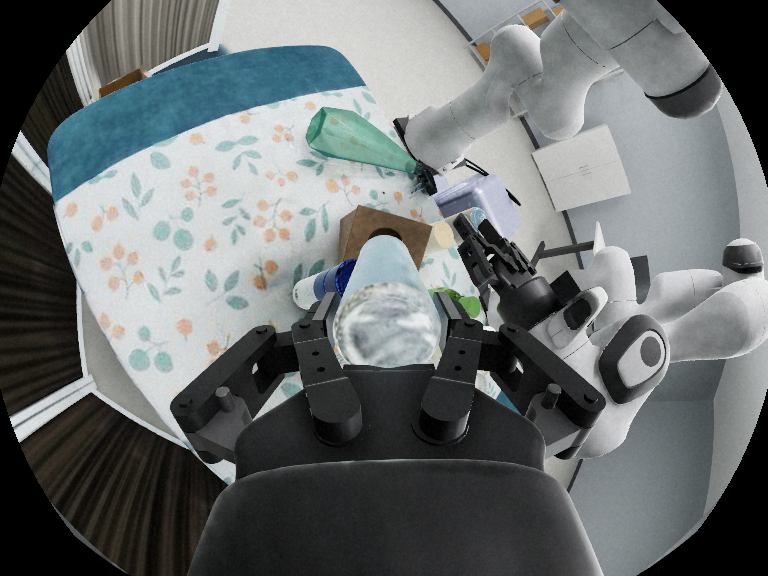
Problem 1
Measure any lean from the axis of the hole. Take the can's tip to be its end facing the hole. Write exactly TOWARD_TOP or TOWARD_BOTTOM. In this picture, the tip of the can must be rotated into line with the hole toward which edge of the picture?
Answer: TOWARD_BOTTOM
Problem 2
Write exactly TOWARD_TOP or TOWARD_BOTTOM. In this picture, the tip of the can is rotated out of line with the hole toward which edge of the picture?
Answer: TOWARD_TOP
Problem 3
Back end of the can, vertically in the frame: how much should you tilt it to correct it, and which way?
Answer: 5.0°, up
